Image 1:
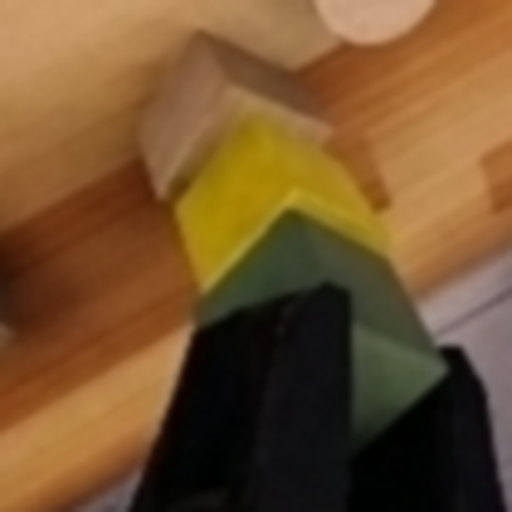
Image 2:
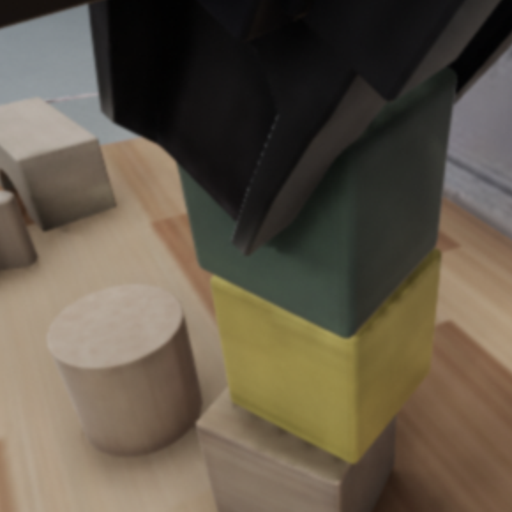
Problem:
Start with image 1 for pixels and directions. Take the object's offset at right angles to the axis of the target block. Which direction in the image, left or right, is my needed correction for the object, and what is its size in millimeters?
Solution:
Right, 2.8 mm
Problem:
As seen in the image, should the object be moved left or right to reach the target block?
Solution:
Right
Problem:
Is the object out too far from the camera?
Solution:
No
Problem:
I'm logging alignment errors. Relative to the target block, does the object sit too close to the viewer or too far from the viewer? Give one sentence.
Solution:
It sits too close to the viewer.
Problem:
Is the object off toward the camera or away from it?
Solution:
toward
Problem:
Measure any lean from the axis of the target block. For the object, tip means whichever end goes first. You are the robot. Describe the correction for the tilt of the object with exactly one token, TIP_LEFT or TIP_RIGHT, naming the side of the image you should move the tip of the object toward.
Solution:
TIP_LEFT
